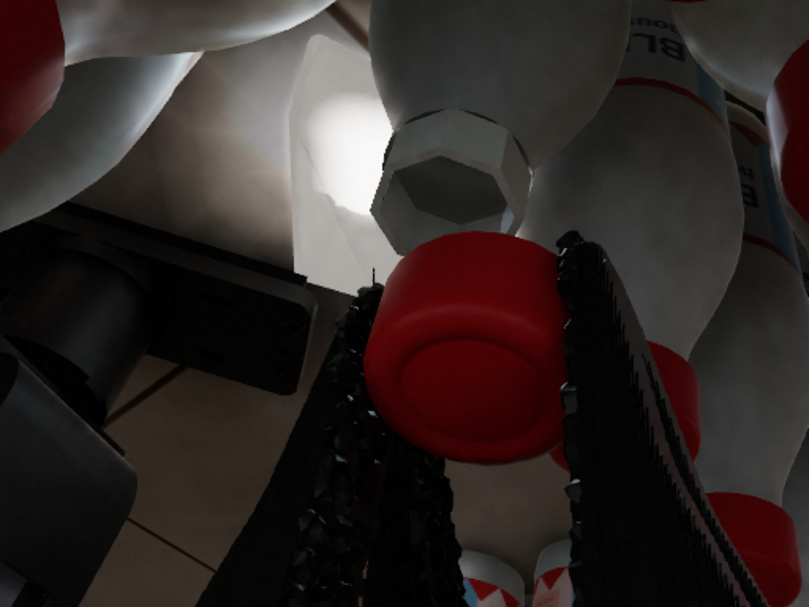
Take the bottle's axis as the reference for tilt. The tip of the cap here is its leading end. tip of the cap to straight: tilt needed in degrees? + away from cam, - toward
-4°
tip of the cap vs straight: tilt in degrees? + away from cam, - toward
+4°
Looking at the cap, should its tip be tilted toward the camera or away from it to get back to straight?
toward
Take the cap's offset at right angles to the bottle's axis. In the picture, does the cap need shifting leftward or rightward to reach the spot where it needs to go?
It needs shifting leftward.
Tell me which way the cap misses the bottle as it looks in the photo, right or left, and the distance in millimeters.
Right, 9.3 millimeters
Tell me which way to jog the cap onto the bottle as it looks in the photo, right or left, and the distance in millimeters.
Left, 9.3 millimeters
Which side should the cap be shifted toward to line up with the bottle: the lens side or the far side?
the lens side
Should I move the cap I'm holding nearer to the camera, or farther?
I should move it nearer.
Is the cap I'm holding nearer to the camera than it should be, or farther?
It's farther than it should be.
